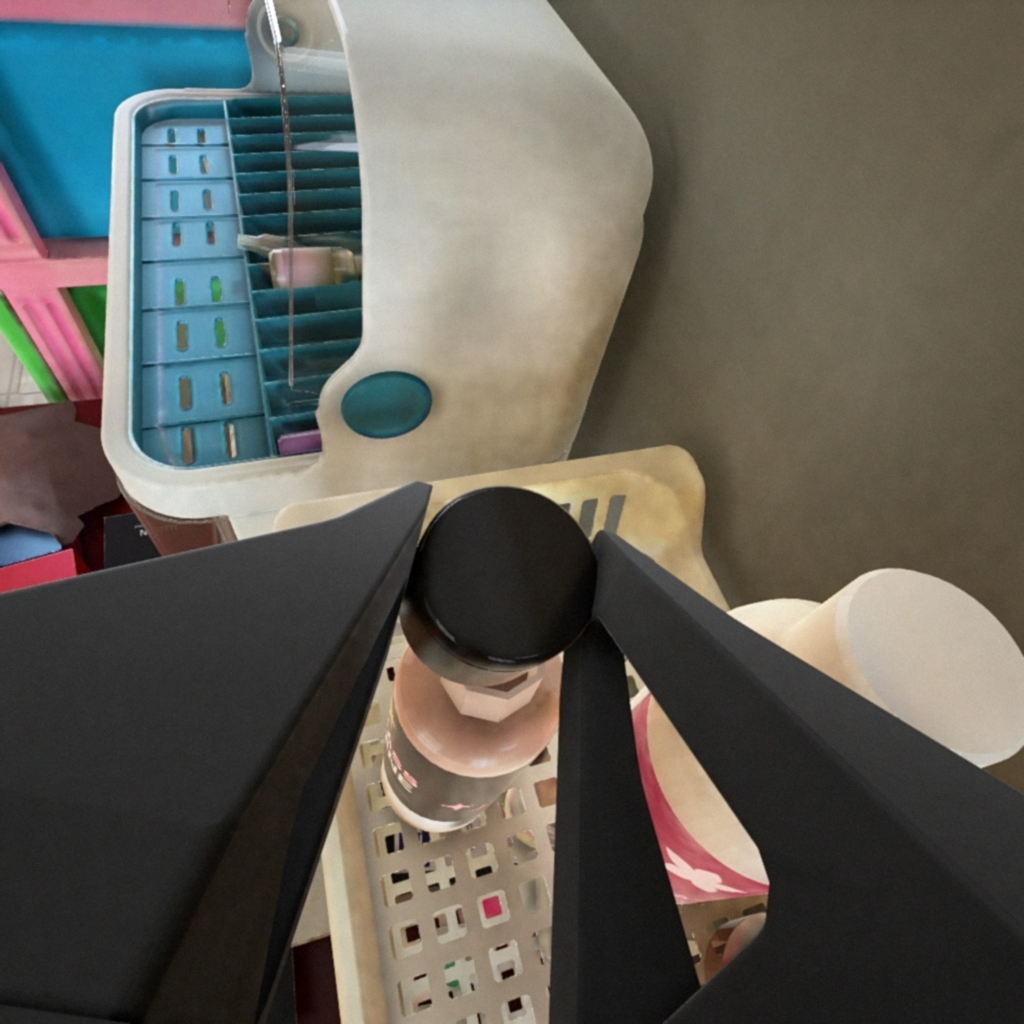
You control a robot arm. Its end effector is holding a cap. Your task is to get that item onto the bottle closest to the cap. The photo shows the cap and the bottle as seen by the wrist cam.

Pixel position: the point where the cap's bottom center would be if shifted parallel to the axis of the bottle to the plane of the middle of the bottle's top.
(465, 661)
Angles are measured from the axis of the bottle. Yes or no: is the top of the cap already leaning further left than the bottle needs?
no
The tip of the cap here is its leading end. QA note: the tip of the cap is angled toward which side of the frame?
Left
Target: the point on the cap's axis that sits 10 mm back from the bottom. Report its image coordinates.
(491, 587)
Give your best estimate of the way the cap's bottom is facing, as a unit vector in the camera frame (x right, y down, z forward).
[-0.23, 0.38, 0.90]
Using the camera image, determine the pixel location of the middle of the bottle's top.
(497, 647)
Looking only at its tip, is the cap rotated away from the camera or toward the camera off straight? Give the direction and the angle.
Away from the camera, 9°
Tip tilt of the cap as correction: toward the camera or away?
As correction, the tip should be tilted 9° toward the camera.
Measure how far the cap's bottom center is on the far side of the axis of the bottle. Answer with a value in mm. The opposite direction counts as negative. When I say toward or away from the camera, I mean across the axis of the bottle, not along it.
-4.9
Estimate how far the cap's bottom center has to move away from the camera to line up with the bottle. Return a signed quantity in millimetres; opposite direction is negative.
4.9
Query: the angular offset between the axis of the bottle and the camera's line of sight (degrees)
23
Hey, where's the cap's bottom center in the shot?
(479, 604)
